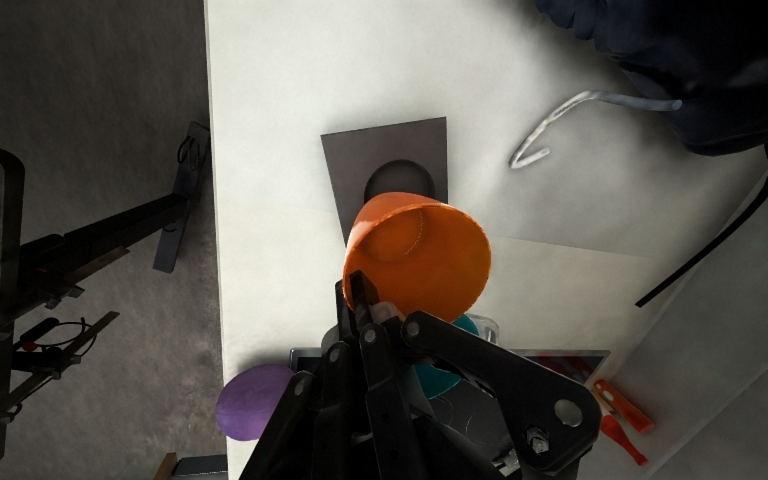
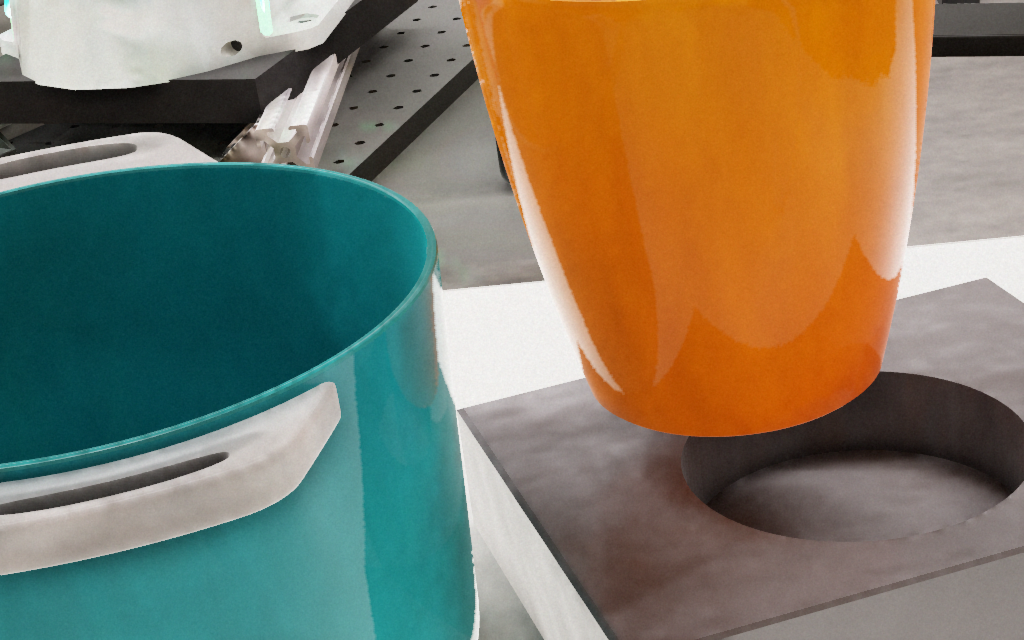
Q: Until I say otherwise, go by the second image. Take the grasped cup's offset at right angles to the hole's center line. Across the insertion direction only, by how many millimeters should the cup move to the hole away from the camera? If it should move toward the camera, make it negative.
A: -7.1 mm

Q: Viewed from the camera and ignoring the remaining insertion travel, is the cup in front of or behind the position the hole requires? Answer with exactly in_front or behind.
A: behind

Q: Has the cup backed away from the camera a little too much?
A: Yes

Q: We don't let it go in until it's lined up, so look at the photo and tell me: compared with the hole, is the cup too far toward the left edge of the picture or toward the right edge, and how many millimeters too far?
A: Toward the left edge, 19.7 mm

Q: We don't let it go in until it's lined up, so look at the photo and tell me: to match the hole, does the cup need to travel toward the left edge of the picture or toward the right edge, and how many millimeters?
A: Toward the right edge, 19.7 mm

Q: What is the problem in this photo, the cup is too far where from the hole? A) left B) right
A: A
